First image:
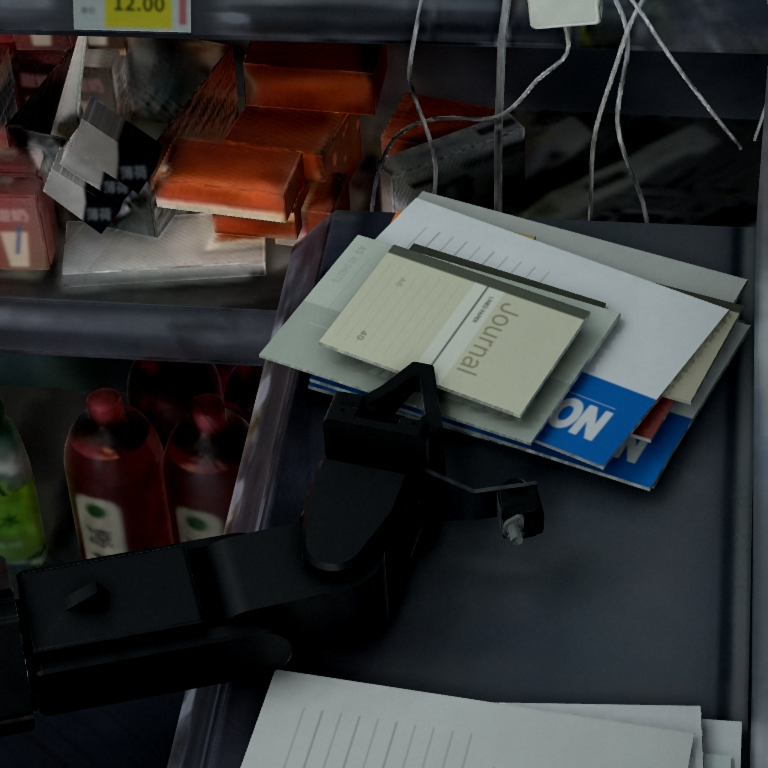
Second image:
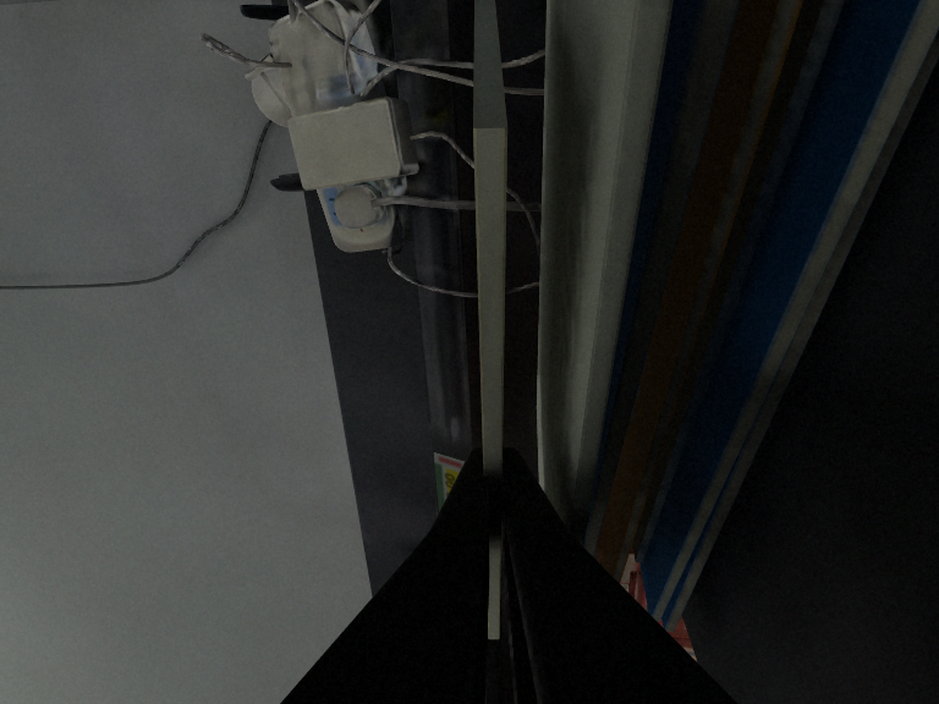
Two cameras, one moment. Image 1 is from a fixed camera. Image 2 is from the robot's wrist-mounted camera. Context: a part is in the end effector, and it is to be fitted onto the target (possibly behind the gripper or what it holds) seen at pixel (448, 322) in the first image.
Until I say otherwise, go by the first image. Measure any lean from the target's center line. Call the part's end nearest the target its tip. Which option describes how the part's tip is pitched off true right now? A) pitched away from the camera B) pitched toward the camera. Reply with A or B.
A

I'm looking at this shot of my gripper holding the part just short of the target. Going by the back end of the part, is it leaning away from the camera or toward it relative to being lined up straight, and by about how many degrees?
Toward the camera, 4°

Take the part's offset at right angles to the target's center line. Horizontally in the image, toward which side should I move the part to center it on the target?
The left.

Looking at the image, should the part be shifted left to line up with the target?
Yes

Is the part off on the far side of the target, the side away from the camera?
No

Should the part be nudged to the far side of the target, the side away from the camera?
Yes
